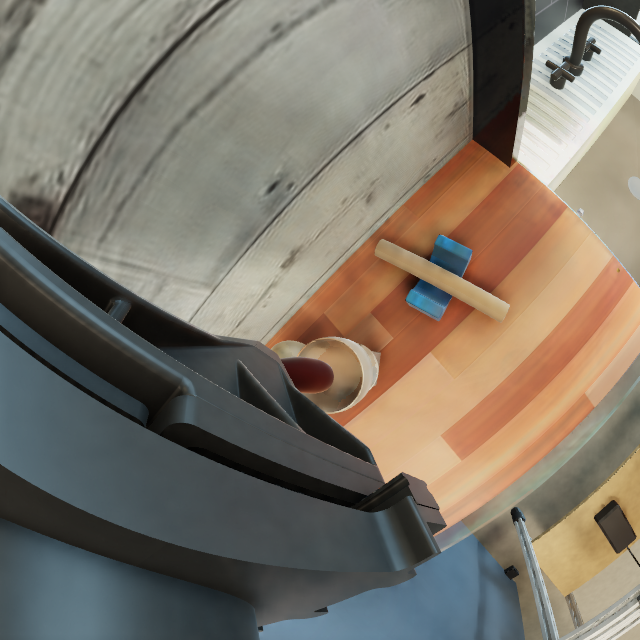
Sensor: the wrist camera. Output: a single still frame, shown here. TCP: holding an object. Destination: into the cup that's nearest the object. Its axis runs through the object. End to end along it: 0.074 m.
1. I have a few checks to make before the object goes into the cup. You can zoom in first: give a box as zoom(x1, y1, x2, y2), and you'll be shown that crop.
zoom(250, 300, 390, 440)
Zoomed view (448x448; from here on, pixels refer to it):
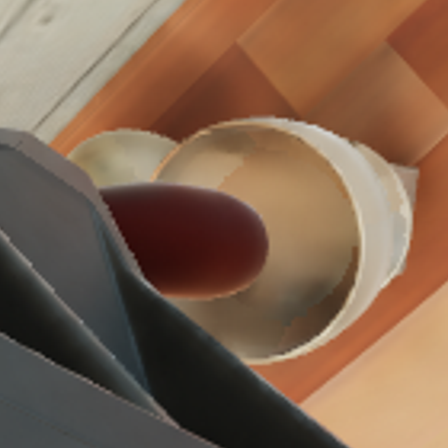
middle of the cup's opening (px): (244, 243)
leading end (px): (227, 246)
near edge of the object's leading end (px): (270, 235)
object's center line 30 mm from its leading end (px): (131, 235)
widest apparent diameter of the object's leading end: 97 px
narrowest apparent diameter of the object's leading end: 84 px
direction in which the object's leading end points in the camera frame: [0.49, 0.20, 0.85]
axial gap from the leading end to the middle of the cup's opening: 14 mm
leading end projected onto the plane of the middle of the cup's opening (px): (254, 239)
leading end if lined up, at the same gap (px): (216, 250)

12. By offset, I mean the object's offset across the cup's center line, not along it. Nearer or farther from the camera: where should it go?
farther

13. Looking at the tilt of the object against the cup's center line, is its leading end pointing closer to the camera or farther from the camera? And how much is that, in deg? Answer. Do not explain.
closer, 5°

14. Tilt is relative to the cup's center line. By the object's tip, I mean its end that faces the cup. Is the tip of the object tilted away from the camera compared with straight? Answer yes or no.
no
